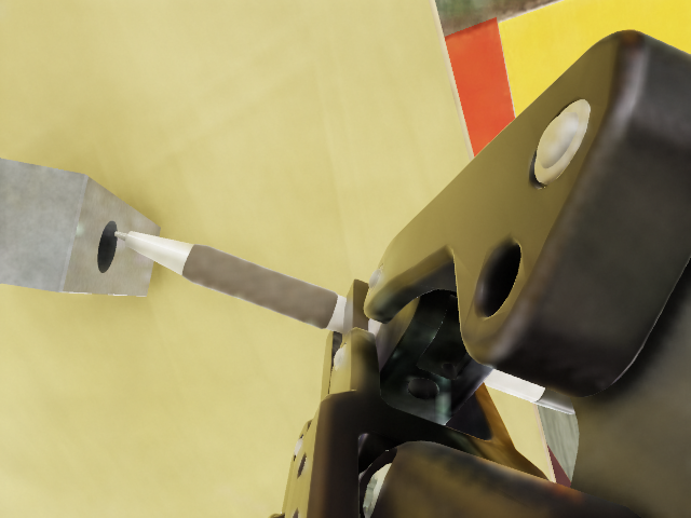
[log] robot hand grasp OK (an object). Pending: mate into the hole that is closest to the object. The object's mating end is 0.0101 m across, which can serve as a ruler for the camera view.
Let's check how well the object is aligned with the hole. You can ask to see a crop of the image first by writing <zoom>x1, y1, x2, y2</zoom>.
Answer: <zoom>60, 120, 290, 350</zoom>
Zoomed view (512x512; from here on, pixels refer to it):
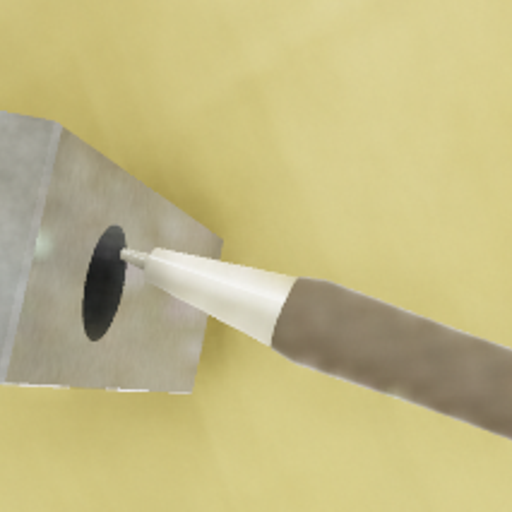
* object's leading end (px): (122, 253)
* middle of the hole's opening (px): (105, 282)
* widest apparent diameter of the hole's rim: 120 px
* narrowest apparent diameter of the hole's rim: 39 px
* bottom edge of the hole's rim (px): (94, 342)
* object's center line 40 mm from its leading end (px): (465, 377)
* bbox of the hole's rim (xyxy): [82, 223, 126, 341]
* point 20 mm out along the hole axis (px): (285, 313)
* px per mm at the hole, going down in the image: 8.8
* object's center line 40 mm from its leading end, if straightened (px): (482, 316)
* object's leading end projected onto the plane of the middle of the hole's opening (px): (100, 250)
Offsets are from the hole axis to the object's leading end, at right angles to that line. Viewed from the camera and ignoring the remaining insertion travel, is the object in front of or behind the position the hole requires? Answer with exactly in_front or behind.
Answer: in_front
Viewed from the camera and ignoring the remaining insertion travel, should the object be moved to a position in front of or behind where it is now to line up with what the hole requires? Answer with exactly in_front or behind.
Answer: behind
